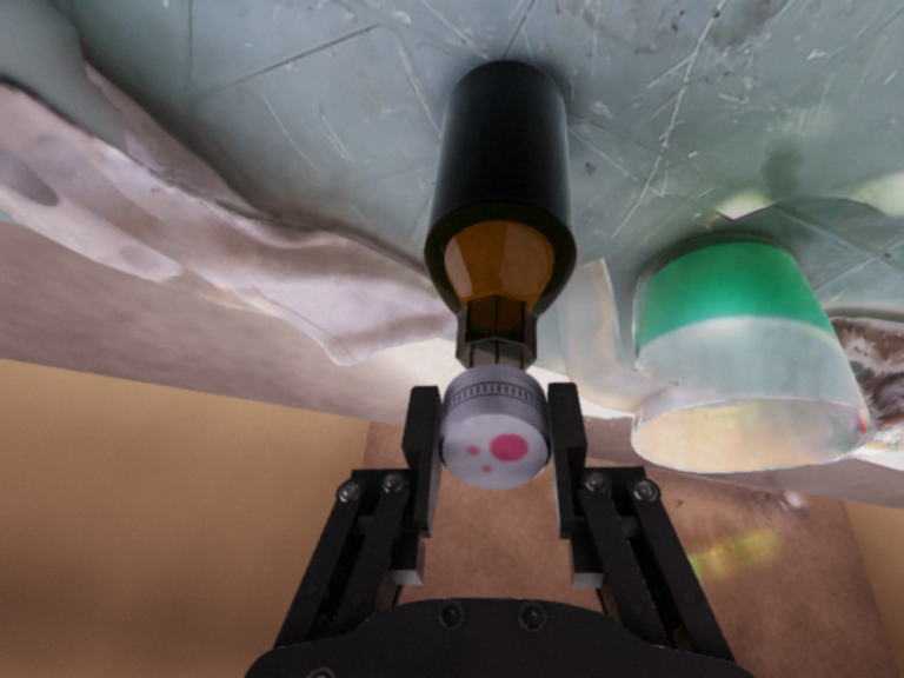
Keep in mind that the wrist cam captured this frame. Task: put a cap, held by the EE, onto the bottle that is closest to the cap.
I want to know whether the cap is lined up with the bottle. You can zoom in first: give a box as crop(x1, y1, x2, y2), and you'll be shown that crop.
crop(400, 260, 640, 500)
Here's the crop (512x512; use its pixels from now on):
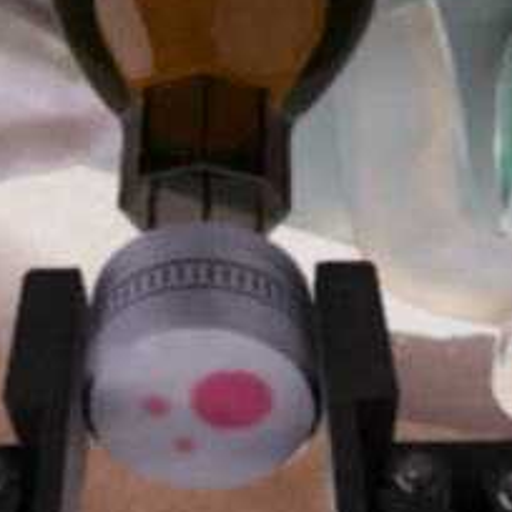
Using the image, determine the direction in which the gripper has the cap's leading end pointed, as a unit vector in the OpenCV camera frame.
[0.07, -0.55, 0.83]
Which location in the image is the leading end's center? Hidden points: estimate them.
(201, 309)
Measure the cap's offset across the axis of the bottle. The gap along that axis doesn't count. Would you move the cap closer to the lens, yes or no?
Yes
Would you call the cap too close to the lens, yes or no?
No
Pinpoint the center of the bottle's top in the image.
(203, 210)
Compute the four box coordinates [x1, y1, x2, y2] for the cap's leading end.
[91, 220, 313, 389]
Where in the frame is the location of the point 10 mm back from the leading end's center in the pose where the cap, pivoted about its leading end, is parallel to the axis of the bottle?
(198, 381)
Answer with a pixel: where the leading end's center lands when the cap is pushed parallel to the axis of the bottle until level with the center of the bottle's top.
(204, 216)
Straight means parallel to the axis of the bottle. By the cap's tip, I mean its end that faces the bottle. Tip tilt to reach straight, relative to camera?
24° toward the camera.
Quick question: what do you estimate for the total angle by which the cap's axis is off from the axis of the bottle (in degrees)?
24
